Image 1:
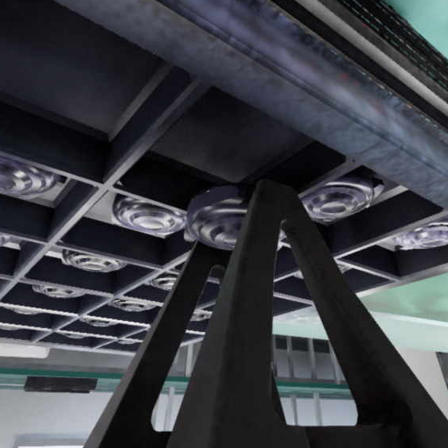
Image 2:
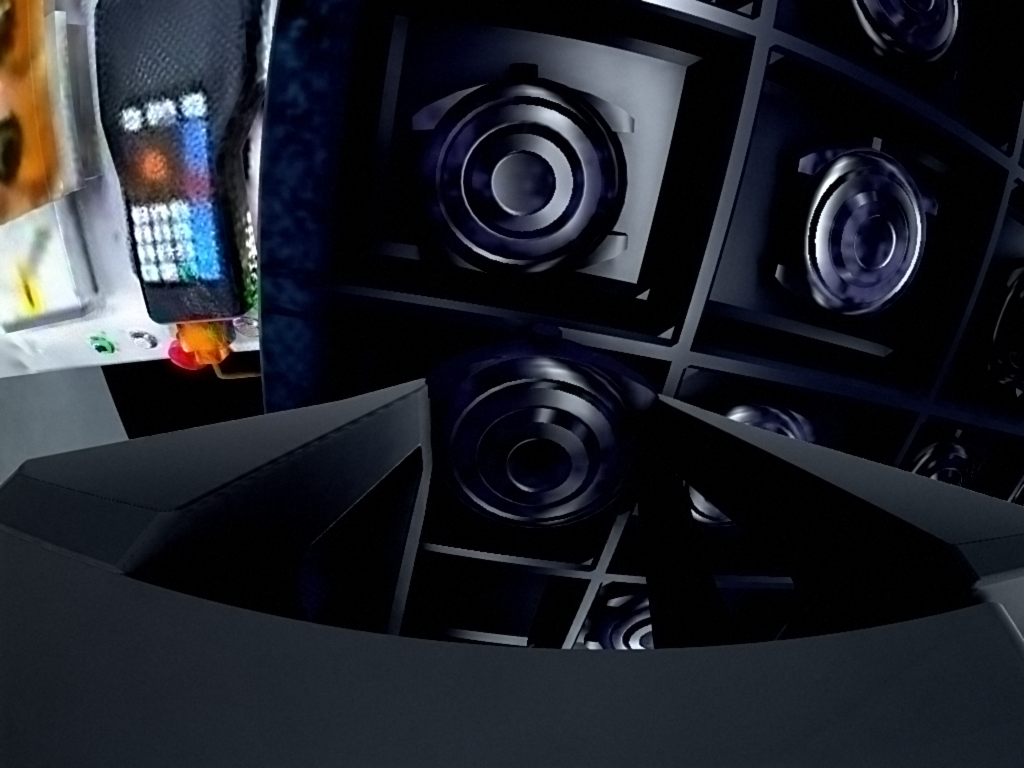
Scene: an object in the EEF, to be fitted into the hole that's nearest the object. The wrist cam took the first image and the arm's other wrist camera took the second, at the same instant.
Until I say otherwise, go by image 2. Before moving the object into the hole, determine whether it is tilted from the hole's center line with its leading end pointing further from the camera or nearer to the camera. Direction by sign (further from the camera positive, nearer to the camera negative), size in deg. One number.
0

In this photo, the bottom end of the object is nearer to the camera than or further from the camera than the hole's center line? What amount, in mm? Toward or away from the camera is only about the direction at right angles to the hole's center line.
12.3 mm nearer

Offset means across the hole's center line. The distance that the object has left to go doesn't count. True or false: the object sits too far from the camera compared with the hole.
False

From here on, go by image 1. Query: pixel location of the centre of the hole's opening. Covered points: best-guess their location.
[228, 174]

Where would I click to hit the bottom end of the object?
[239, 206]

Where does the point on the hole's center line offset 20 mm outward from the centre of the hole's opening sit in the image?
[226, 230]

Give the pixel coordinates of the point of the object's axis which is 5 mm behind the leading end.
[239, 219]

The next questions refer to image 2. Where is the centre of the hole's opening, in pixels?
[476, 460]

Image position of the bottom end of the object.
[537, 426]

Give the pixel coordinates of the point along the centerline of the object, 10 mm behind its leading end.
[537, 457]

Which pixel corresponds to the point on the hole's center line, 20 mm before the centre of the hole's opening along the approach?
[467, 524]

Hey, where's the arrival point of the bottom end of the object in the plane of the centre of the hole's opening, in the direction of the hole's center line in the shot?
[537, 416]

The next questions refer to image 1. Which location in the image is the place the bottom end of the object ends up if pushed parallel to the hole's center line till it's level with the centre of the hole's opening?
[240, 197]

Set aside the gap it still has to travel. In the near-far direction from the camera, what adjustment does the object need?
Move it nearer the camera.

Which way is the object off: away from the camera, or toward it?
away
